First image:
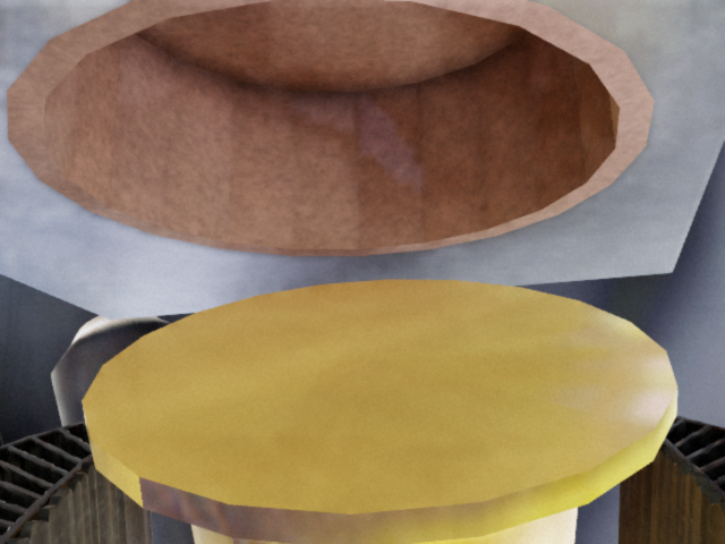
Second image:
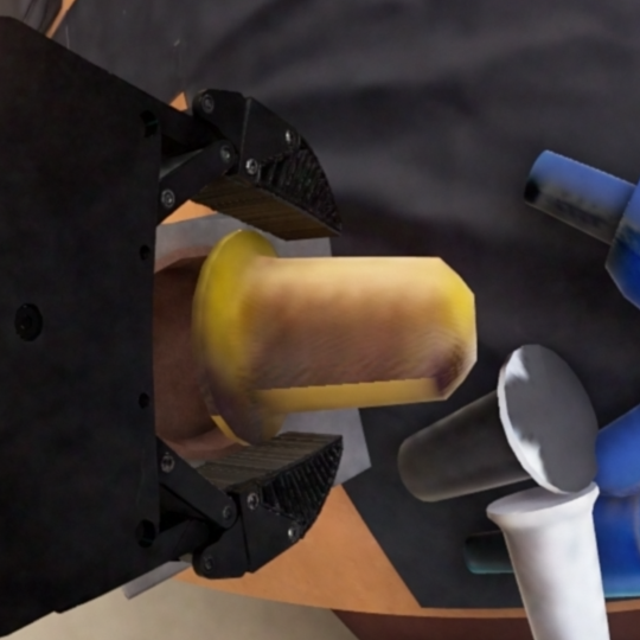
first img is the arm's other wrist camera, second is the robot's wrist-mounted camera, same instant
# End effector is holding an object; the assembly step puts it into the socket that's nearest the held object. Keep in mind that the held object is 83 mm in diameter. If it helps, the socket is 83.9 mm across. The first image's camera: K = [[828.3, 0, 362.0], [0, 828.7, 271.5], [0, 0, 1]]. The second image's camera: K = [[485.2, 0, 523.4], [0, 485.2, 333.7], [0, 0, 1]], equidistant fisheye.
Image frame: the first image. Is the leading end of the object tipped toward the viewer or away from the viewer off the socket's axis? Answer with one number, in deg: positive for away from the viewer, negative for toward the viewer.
-32.2
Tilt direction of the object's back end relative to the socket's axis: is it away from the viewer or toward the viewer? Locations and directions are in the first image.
Away
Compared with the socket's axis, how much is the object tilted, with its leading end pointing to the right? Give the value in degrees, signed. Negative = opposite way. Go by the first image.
-2.3
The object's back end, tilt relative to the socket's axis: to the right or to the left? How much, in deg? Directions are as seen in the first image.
2.3° right
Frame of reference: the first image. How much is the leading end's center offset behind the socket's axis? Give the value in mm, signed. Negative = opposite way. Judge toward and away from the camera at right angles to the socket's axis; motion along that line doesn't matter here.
4
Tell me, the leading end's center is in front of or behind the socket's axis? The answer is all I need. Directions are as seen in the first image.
Behind
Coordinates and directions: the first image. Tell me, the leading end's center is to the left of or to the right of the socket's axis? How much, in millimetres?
6 mm right
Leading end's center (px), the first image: (376, 358)
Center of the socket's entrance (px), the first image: (333, 163)
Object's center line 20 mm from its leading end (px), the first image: (382, 478)
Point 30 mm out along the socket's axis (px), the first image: (336, 356)
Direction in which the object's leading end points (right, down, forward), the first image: [-0.06, -0.96, -0.27]
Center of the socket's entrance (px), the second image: (209, 352)
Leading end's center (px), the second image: (249, 337)
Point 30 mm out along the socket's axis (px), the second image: (240, 352)
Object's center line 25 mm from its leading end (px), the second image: (305, 334)
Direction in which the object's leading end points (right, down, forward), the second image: [-1.00, 0.05, -0.07]
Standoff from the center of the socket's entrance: 30 mm
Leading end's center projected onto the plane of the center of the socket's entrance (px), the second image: (218, 339)
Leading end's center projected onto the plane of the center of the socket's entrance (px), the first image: (371, 174)
